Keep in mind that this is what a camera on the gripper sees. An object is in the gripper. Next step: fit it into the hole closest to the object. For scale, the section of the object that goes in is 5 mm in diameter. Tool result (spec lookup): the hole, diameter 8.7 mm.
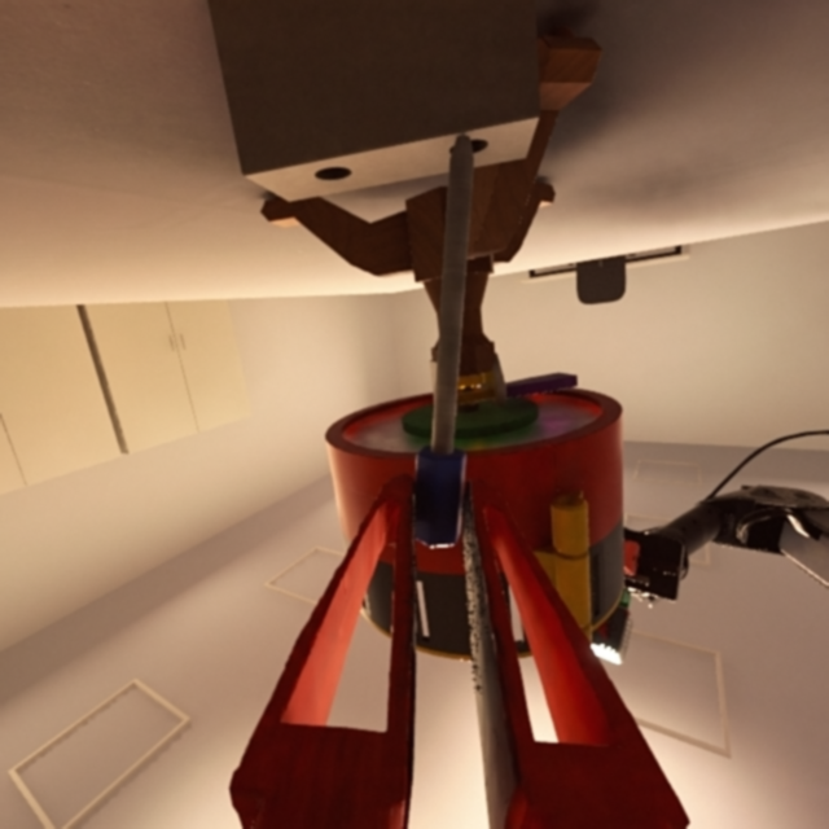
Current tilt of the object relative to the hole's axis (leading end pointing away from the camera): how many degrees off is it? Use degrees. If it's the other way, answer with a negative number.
+3
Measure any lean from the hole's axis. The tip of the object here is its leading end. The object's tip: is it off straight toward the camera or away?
Away, by 3°.
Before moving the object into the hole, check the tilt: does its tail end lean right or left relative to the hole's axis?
left
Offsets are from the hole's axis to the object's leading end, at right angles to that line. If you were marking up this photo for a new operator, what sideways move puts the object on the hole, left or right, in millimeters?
Right, 0.9 mm
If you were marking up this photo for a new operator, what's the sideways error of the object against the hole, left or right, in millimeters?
Left, 0.9 mm
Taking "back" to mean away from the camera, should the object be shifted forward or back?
back
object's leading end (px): (463, 138)
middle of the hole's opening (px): (468, 147)
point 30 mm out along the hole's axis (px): (480, 287)
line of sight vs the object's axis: 69 degrees
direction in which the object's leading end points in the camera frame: [0.05, -0.98, -0.21]
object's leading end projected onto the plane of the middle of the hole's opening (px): (462, 131)
